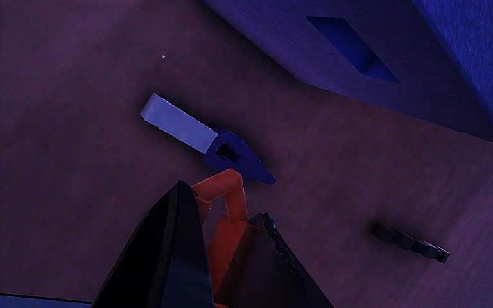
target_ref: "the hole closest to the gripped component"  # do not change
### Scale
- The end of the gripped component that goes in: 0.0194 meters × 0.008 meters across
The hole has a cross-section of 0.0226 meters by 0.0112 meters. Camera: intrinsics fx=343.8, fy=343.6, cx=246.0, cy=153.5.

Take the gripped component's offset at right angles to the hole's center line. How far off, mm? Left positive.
8.1 mm

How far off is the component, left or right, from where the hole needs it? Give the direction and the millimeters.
8.1 mm left

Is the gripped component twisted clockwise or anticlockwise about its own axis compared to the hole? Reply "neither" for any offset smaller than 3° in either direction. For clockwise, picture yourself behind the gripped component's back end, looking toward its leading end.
clockwise

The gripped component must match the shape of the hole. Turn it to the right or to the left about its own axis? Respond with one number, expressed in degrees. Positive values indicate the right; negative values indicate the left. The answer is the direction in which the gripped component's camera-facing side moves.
-6.2

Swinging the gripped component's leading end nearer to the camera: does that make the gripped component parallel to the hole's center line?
yes

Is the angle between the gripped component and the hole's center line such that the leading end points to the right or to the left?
left

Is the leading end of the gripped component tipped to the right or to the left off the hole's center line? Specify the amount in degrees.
8.2° left

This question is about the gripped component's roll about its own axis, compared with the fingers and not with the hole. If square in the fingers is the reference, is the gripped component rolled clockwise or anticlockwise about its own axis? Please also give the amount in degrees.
8.4° clockwise
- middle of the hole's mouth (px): x=354, y=50
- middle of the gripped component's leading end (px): x=235, y=171
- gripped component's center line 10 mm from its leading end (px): x=215, y=214
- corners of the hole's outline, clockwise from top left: x=304, y=15, x=343, y=18, x=401, y=83, x=362, y=74
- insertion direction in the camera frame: [0.52, -0.85, -0.07]
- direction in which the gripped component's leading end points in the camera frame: [0.39, -0.89, 0.24]
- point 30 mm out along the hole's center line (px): x=278, y=173
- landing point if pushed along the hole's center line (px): x=320, y=30
